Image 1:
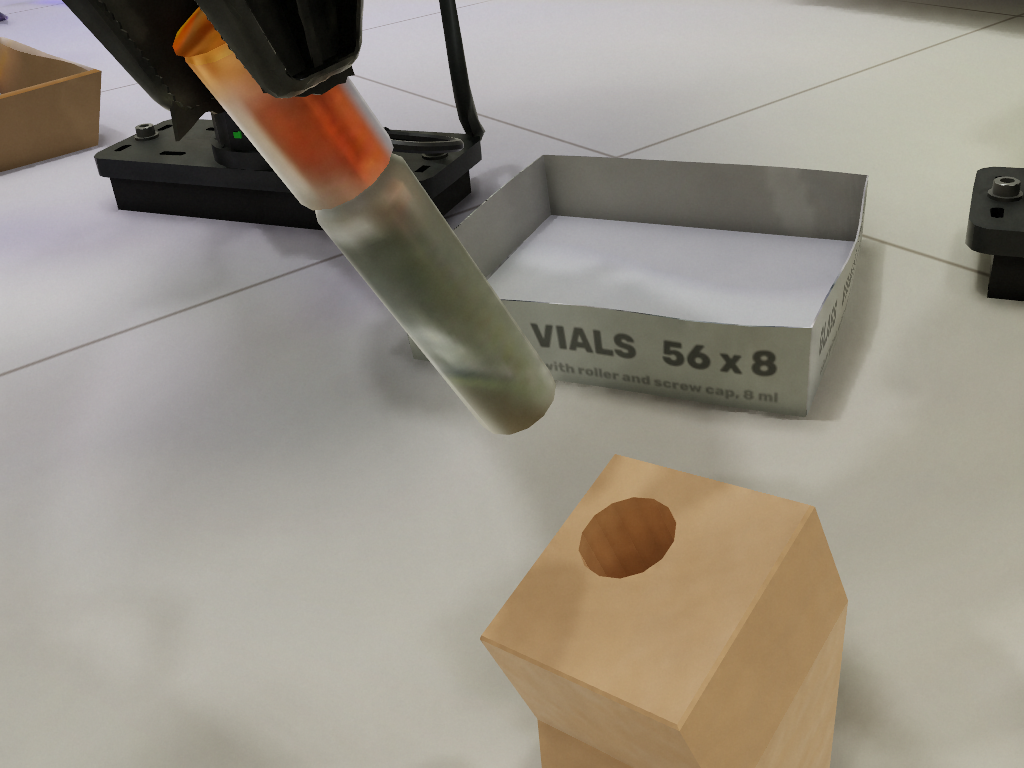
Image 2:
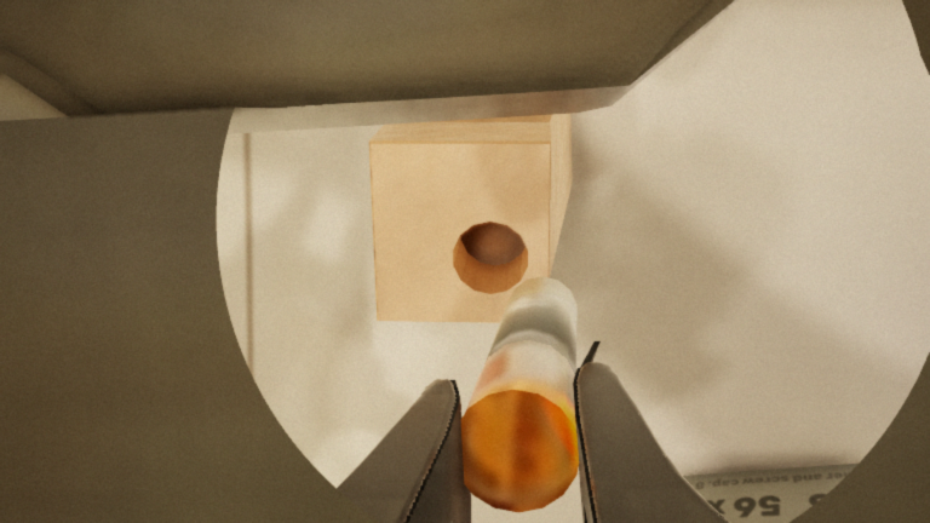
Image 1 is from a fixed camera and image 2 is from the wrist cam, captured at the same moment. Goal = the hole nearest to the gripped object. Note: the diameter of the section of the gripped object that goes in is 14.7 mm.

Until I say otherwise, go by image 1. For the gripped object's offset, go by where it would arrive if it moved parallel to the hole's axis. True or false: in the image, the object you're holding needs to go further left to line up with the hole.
False

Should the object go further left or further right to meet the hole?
right

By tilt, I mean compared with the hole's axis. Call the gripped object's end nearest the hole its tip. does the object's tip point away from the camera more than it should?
yes

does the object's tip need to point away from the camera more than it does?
no

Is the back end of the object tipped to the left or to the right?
left

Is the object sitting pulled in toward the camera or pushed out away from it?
Pushed out away from the camera, 11.1 mm.
